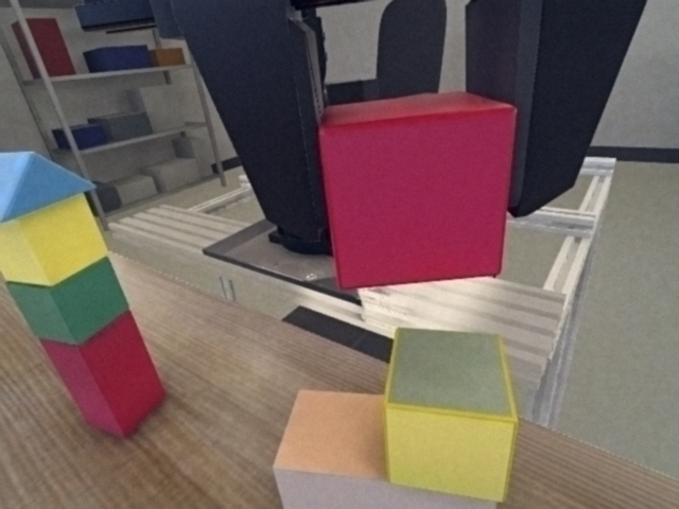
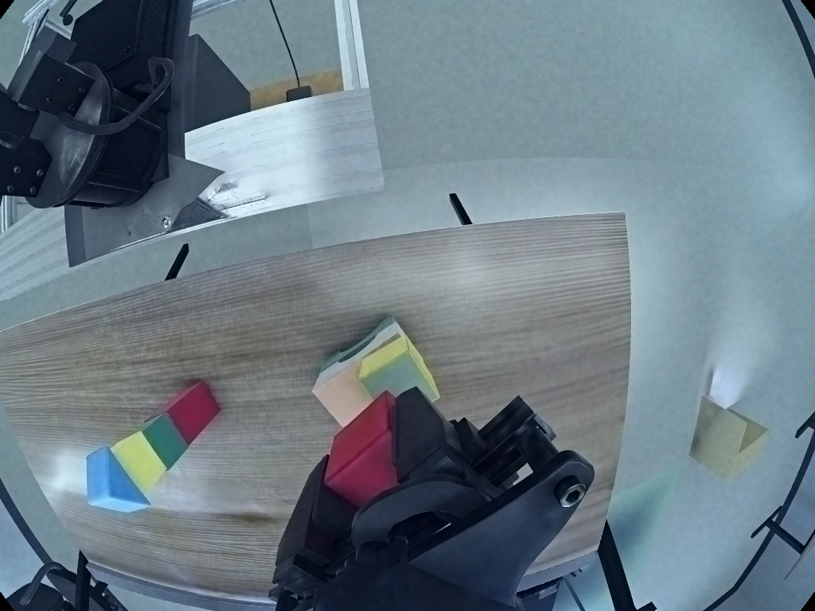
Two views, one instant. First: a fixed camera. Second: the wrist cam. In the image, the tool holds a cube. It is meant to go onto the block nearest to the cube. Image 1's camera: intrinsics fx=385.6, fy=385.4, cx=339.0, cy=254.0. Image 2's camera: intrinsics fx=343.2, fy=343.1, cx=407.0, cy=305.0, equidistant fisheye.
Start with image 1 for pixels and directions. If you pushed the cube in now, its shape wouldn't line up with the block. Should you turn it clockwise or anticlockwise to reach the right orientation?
Turn it clockwise.
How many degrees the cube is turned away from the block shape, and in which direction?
13.7° counterclockwise
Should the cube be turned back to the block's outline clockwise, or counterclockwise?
clockwise
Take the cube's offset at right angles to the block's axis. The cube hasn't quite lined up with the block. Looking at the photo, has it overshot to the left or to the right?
It has overshot to the left.
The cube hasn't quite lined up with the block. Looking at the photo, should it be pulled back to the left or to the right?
It should be pulled back to the right.
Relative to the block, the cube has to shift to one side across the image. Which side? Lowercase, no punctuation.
right
